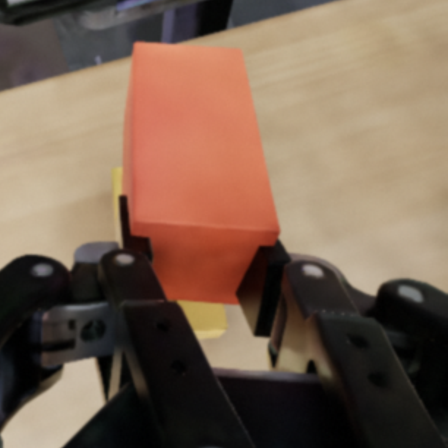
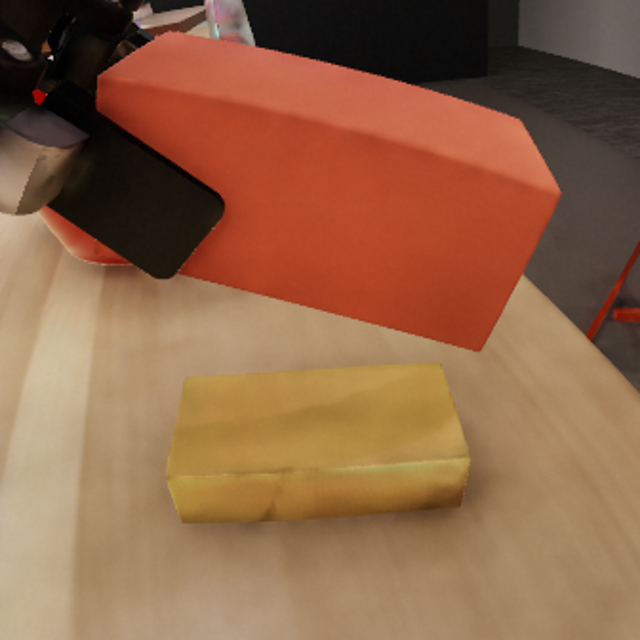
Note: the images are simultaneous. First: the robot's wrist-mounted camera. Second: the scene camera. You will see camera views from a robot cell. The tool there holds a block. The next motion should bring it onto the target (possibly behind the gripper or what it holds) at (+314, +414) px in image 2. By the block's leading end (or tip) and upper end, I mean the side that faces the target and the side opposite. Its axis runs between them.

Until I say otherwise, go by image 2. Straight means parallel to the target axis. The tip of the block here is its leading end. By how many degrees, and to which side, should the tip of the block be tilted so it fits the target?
16° to the right
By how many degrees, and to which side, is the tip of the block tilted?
16° to the left
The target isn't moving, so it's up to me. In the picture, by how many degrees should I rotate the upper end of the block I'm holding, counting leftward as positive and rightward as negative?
16°
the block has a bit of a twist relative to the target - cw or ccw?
cw
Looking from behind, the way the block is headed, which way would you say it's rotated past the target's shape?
Clockwise.
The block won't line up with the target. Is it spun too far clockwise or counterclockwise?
It's spun 8° too far clockwise.
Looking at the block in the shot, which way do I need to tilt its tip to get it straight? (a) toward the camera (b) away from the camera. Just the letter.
a
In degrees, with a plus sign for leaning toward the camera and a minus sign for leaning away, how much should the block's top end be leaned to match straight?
-7°
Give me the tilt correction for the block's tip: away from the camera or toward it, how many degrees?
Toward the camera, 7°
